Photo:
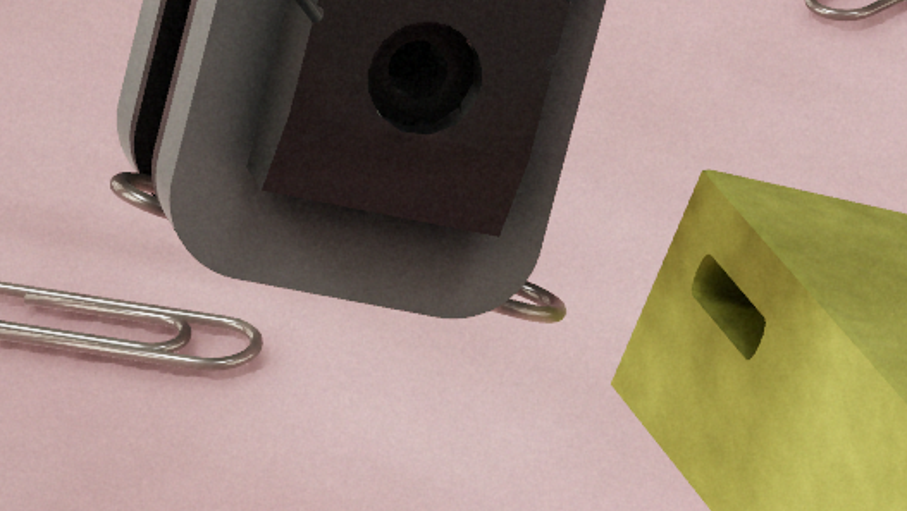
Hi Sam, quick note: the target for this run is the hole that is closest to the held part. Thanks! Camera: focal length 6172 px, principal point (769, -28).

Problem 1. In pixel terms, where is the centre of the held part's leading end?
(564, 310)
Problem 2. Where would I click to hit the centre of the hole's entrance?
(728, 306)
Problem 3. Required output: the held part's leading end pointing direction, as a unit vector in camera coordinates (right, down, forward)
[0.91, 0.27, 0.30]
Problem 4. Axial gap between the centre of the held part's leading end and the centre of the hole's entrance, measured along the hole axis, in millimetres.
9 mm
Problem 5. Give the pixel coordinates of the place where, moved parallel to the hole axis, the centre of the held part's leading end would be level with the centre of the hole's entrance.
(697, 337)
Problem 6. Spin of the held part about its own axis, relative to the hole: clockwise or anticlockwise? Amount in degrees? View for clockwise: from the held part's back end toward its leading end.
anticlockwise, 9°
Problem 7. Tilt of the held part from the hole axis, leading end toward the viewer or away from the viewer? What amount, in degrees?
toward, 12°
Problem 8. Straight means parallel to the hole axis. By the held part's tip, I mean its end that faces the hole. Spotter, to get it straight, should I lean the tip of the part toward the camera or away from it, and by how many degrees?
Away from the camera, 12°
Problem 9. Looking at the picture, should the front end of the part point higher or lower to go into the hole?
higher
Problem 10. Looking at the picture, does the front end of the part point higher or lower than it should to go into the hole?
lower
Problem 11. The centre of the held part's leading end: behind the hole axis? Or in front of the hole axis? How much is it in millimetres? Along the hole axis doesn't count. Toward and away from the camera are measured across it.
behind, 3 mm
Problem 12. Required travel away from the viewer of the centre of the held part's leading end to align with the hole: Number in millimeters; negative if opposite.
-3
